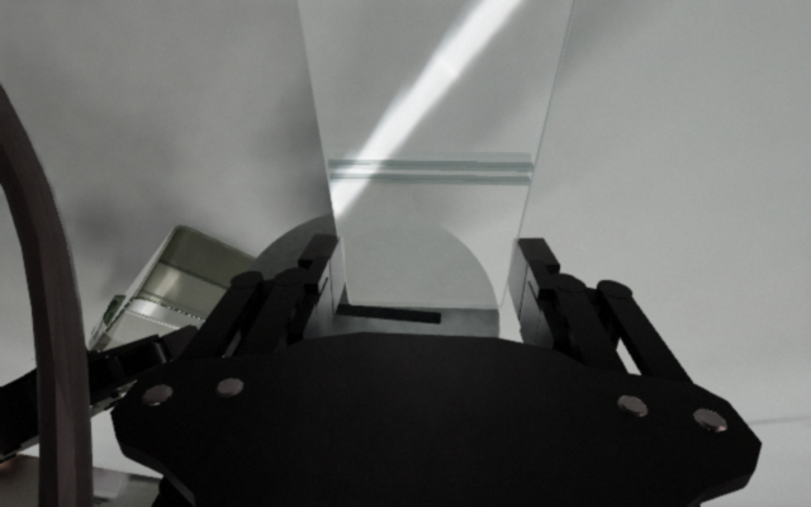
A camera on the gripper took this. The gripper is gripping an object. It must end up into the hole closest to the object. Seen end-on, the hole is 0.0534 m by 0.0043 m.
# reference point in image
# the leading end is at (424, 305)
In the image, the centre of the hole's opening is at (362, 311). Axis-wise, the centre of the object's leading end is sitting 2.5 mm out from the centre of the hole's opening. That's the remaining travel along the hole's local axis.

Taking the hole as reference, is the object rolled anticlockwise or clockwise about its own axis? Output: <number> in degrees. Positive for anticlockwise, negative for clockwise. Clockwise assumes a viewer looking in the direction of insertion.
4

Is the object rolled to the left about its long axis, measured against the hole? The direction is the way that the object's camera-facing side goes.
no

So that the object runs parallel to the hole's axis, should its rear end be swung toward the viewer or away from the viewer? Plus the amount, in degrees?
10 degrees toward

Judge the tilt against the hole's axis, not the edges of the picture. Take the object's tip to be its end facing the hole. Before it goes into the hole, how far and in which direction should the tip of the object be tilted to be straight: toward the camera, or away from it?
10° away from the camera

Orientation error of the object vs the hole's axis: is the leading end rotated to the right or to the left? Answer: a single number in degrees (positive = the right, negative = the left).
-1
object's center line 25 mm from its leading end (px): (426, 253)
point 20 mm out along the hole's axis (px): (355, 281)
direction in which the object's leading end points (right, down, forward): [0.01, 0.70, 0.72]
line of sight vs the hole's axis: 28 degrees
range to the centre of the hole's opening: 15.0 cm
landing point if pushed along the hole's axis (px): (424, 309)
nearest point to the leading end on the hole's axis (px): (361, 307)
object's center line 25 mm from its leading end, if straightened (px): (427, 265)
